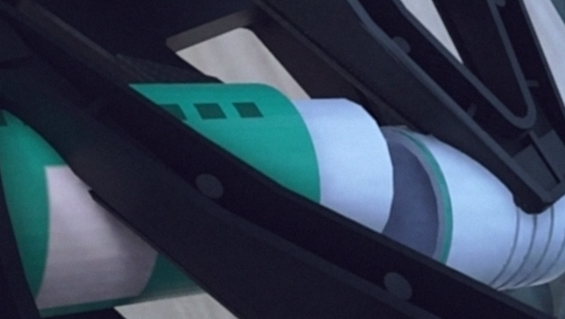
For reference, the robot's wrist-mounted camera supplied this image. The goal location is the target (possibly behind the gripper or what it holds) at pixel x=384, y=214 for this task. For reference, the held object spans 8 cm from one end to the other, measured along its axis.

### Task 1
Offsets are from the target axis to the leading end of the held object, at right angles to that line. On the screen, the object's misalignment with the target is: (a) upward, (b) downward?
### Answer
(a) upward
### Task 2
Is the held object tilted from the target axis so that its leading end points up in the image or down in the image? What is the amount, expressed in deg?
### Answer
up, 0.9°
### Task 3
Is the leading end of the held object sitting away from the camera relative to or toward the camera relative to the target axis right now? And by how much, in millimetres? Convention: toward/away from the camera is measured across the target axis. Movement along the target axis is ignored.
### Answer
toward, 9.2 mm
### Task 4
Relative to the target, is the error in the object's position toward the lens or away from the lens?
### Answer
Toward the lens
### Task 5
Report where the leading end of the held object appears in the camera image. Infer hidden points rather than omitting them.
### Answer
(338, 177)
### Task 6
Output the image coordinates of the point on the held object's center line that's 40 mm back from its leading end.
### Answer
(44, 199)
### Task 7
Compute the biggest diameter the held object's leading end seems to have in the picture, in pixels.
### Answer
158 px
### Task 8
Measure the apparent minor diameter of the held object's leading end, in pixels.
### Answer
100 px
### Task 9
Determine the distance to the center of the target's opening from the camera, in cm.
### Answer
14.8 cm
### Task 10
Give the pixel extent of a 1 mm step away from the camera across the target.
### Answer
4.7
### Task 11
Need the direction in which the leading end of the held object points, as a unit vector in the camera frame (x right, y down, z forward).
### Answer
[0.84, -0.02, 0.54]
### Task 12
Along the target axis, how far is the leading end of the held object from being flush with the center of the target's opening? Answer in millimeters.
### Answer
15.1 mm
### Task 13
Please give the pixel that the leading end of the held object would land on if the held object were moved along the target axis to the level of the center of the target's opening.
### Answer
(427, 172)
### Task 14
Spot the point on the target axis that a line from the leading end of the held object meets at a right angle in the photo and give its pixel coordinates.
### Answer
(298, 221)
